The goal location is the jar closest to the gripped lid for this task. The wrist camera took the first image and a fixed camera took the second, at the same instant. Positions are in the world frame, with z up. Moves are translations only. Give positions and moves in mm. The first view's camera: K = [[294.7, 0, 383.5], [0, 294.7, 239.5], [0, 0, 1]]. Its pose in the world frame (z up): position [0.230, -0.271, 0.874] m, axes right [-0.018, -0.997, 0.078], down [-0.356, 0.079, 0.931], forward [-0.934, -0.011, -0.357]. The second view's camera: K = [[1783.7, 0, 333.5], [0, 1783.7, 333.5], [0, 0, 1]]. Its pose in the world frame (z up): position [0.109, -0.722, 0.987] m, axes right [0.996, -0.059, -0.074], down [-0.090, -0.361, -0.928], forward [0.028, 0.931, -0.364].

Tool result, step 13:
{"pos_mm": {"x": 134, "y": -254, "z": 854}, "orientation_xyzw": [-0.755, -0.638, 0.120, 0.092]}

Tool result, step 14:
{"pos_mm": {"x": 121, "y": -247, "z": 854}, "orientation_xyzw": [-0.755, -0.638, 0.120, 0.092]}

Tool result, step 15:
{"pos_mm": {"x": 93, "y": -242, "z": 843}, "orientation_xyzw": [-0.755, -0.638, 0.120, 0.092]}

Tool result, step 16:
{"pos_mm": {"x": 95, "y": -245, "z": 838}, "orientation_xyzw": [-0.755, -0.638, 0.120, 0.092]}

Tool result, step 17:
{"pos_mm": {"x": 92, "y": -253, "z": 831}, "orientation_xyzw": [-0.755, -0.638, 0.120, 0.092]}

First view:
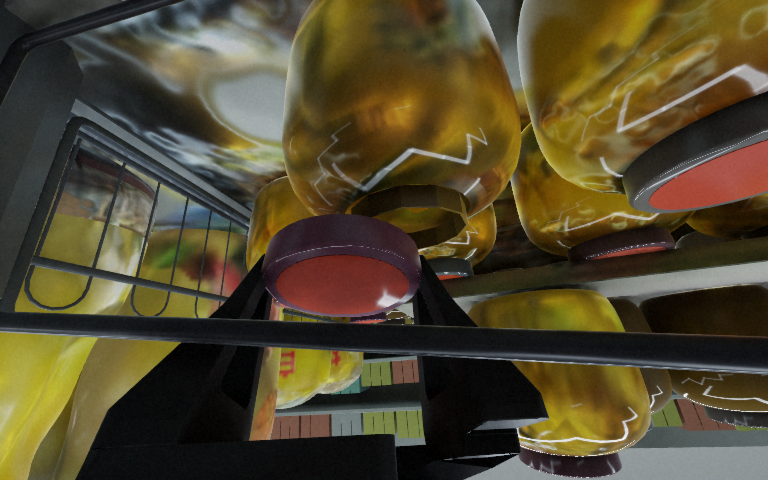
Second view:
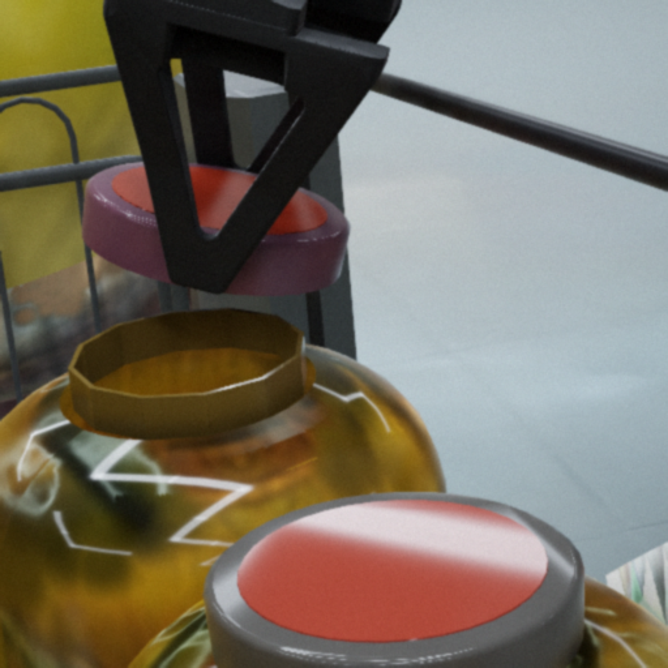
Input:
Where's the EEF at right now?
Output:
{"x": 92, "y": -253, "z": 831}

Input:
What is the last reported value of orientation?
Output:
[-0.755, -0.638, 0.120, 0.092]

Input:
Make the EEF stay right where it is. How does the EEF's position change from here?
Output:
{"x": 0, "y": 0, "z": 0}

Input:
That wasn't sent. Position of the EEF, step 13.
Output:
{"x": 134, "y": -254, "z": 854}
